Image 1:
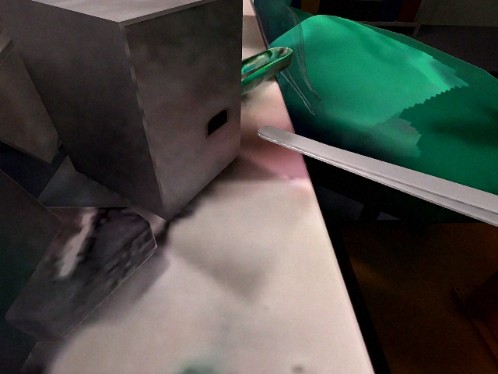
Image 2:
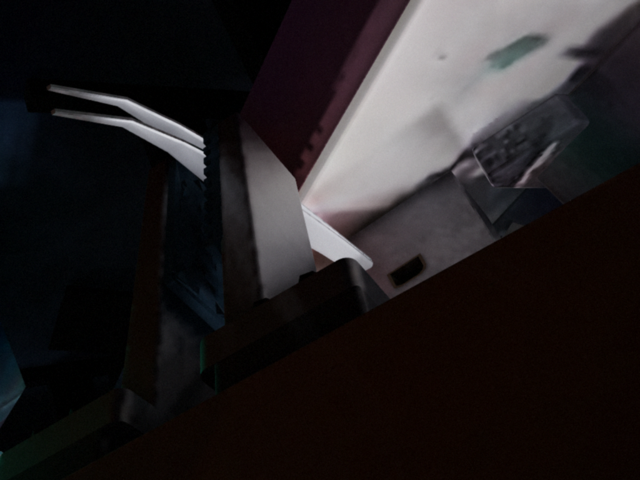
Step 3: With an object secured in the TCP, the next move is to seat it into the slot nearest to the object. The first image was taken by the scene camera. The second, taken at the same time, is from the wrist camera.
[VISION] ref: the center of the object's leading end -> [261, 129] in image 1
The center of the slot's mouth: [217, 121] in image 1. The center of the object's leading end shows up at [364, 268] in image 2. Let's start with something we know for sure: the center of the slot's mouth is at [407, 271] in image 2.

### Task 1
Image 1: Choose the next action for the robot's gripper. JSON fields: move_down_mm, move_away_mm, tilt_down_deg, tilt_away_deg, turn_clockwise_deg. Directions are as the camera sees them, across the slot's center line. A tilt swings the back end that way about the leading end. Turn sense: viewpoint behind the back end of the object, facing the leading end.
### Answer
{"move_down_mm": 2.6, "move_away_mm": -10.5, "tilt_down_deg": 1, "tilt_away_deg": 1, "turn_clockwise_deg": -6}
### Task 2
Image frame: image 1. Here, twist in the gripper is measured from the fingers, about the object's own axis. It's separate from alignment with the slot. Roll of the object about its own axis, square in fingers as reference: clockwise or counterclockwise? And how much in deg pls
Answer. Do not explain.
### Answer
clockwise, 2.4°
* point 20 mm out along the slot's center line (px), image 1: [266, 139]
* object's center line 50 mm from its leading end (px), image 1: [401, 175]
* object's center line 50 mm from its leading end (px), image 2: [295, 223]
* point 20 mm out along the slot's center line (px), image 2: [386, 255]
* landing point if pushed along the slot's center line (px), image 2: [378, 277]
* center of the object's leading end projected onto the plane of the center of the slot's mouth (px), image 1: [233, 119]
